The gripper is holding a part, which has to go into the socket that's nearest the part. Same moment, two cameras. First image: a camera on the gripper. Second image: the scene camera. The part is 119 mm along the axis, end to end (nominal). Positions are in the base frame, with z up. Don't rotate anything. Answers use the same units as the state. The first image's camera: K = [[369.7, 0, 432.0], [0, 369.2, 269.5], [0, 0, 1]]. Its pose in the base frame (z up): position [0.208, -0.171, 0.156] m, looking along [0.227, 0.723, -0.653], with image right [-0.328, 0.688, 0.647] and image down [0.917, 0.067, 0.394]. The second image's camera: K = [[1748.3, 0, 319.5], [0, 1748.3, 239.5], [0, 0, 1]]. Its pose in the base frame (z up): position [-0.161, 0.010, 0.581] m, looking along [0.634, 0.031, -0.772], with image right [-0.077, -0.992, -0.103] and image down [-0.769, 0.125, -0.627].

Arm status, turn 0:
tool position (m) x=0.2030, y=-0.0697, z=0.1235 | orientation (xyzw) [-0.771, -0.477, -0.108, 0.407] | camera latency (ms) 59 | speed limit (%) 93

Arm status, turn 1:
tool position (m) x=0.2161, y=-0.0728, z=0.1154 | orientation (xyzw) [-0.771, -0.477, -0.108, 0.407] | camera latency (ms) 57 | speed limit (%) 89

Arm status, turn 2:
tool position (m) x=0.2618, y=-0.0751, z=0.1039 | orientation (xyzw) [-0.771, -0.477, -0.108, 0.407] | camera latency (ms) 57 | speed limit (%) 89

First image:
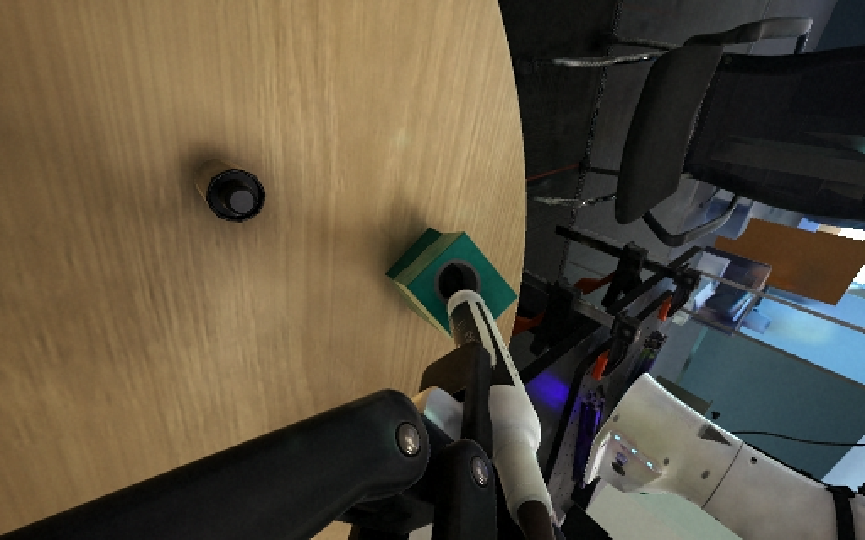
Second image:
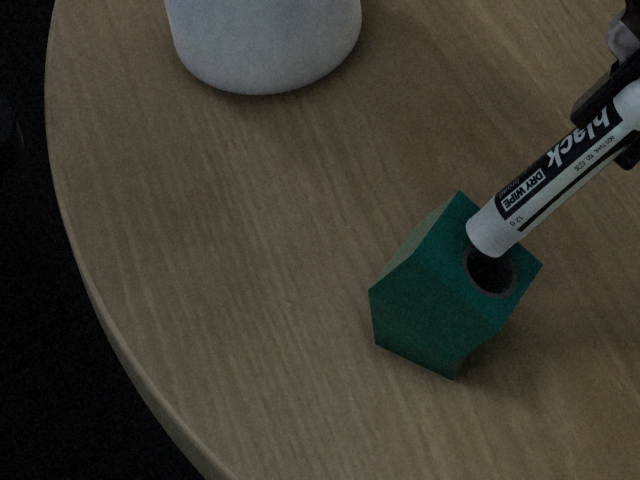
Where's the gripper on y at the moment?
-0.0751 m
